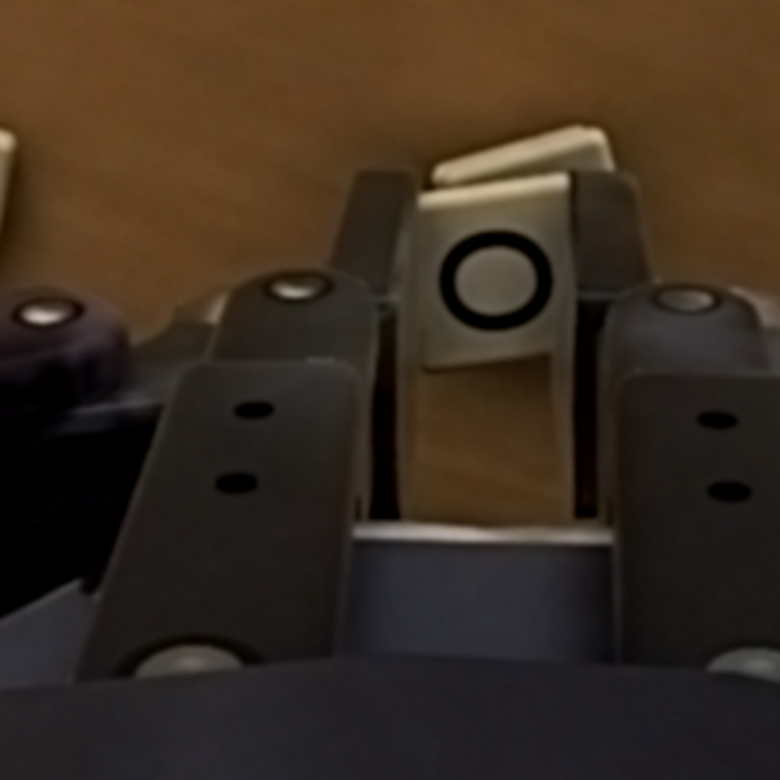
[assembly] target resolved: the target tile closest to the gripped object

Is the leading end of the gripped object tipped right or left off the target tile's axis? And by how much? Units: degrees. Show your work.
Leading end at (495, 269)
10 mm back along its center line: (494, 297)
If it were straight, that would be at (494, 303)
The difference has a component of 0.0 px right
At about 10.15 px/mm, that's 0.0 / 10.15 = 0.0 mm
Its tail end leans asin(0.0 / 10) = 0° that way
Answer: 0°

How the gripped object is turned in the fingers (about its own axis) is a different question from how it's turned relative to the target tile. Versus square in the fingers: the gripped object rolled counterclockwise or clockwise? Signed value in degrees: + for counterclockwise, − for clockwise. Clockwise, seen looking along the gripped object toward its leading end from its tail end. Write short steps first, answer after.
Across its leading end, its midline runs from (406, 282) to (584, 257)
Square in the fingers, that would run from (405, 268) to (585, 271)
So it's rolled about 10° counterclockwise
Answer: 10

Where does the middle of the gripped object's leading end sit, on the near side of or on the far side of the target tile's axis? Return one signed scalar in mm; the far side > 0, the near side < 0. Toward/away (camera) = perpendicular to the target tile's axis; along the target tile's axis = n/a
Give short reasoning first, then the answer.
Leading end at (495, 269), target tile at (544, 233)
Gap along the axis ≈ 12.9 mm
Pushed straight on, it lands at (496, 231)
Its miss has a component of 3.1 px to the near side
Scale that way ≈ 8.51 px/mm
Offset = 3.1 / 8.51 = 0.4 mm
Answer: -0.4

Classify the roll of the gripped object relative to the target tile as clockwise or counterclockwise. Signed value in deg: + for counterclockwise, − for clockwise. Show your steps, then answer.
Across its leading end, its midline runs from (406, 282) to (584, 257)
Matched to the target tile, that would run from (409, 293) to (582, 246)
So it's rolled about 8° clockwise
Answer: -8
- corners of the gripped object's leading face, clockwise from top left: (392, 195), (572, 170), (596, 342), (421, 366)
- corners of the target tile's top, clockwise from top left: (439, 177), (604, 132), (647, 287), (487, 330)
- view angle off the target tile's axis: 18°
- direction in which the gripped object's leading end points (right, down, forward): [0.05, -0.27, 0.96]
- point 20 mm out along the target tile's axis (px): (548, 296)
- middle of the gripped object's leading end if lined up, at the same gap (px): (546, 272)
